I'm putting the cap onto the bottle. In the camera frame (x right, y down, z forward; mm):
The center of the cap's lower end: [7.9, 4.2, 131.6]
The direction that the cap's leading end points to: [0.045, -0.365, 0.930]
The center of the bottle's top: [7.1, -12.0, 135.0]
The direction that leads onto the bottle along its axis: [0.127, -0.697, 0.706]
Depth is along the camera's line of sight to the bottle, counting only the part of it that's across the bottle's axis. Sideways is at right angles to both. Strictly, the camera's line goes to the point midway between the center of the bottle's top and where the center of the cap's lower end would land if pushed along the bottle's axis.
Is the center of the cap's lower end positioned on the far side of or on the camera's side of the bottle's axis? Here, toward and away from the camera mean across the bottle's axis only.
Far side
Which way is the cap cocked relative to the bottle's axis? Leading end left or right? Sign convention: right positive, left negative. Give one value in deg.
-3
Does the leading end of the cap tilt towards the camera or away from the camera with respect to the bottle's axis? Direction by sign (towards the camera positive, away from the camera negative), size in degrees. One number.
-23
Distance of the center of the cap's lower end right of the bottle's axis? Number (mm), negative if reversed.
+3
